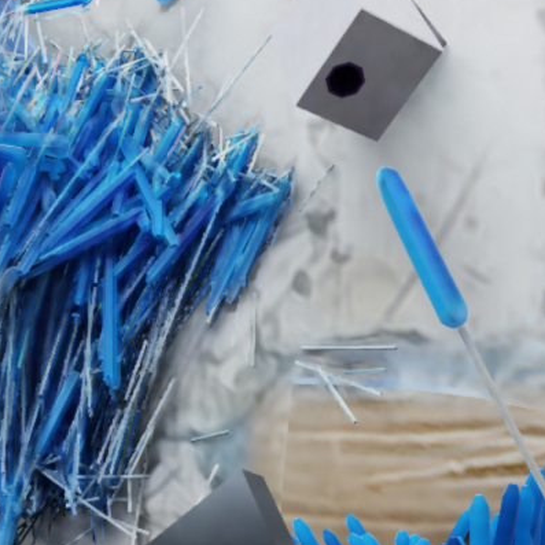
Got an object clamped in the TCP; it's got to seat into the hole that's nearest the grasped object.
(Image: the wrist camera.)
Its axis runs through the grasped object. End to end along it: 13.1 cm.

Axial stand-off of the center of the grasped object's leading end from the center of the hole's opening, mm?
30 mm
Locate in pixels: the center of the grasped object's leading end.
[383, 171]
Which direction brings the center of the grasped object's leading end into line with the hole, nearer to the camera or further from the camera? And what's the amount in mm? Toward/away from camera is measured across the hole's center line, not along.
nearer, 7 mm
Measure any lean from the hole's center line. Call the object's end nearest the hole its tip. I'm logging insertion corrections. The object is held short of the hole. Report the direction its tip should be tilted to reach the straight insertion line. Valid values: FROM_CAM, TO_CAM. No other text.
FROM_CAM
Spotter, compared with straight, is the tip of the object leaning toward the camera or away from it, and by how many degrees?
Toward the camera, 9°
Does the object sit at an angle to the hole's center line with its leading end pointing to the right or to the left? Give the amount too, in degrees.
left, 1 deg
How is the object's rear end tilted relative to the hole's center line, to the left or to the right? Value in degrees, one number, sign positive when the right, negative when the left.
1
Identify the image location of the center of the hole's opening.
[345, 80]
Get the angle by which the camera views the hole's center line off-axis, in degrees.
33 deg
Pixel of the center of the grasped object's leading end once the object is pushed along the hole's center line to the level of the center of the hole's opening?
[353, 102]
